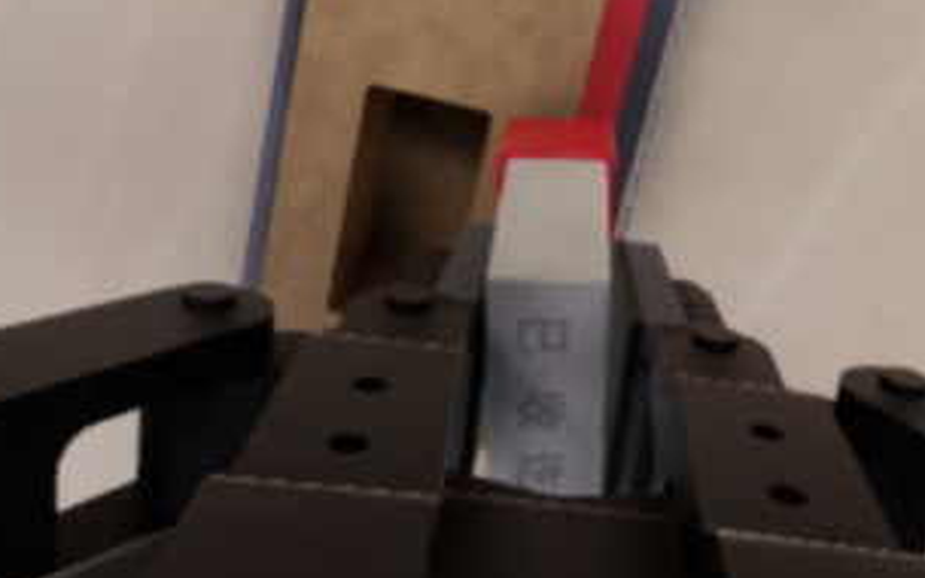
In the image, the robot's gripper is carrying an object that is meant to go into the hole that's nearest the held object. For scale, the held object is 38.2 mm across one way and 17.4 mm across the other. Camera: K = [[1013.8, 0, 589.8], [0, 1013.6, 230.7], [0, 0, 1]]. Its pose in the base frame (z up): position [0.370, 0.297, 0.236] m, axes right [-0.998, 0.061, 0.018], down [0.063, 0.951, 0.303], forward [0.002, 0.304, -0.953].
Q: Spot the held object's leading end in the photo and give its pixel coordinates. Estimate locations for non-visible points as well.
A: [557, 227]
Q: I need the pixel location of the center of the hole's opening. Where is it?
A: [406, 214]
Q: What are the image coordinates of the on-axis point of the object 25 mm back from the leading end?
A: [553, 281]
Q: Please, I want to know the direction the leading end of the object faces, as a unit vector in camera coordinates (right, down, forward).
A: [-0.01, -0.33, 0.95]
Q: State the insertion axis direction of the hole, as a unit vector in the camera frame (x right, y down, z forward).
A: [-0.02, -0.30, 0.95]
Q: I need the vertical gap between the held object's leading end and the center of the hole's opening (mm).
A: 3.2
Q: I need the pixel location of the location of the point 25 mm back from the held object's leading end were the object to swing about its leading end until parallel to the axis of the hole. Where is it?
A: [555, 277]
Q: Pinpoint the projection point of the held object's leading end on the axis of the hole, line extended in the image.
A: [403, 220]
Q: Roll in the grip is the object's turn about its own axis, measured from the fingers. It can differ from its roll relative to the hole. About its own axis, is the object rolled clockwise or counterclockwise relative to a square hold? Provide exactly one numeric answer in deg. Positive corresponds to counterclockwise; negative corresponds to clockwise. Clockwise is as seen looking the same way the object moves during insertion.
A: +6
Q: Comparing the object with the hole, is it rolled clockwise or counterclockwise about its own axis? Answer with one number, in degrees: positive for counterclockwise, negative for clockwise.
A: +12
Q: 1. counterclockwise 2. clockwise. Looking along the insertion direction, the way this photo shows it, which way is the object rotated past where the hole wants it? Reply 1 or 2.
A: 1
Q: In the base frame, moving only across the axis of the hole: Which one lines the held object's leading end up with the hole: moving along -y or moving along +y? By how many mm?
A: 3.0 mm -y
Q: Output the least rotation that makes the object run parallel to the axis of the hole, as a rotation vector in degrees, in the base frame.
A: [1, -1, 0]
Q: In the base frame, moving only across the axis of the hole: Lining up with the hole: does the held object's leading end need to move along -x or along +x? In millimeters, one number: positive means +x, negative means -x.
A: +26.1
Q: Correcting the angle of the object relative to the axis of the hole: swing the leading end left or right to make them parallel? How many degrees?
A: 0°
